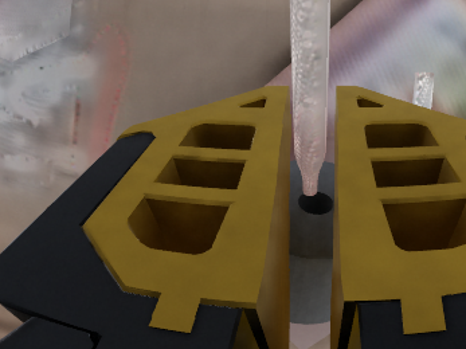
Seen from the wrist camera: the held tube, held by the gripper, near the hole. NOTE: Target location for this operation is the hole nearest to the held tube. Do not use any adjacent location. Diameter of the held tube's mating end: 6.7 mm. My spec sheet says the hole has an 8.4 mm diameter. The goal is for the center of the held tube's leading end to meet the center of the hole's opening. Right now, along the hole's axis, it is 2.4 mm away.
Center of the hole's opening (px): [315, 202]
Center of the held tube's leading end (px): [310, 190]
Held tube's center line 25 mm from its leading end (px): [310, 117]
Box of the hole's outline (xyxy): [297, 191, 333, 214]
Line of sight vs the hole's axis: 48°
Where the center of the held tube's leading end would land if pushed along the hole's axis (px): [308, 197]
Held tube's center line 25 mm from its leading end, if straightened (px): [323, 102]
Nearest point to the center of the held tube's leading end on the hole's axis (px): [317, 195]
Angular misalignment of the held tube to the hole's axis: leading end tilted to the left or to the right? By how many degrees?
5° right
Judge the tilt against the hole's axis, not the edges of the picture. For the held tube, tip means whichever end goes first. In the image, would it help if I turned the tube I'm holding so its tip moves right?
No
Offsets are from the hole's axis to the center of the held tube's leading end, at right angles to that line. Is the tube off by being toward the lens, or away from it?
Away from the lens, 1 mm.
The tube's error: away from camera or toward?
Away from the camera.
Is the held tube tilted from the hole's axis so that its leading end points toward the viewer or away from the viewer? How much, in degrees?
14° away
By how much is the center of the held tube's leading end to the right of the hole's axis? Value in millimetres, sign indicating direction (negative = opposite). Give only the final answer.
-2
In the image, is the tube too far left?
Yes
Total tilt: 15°
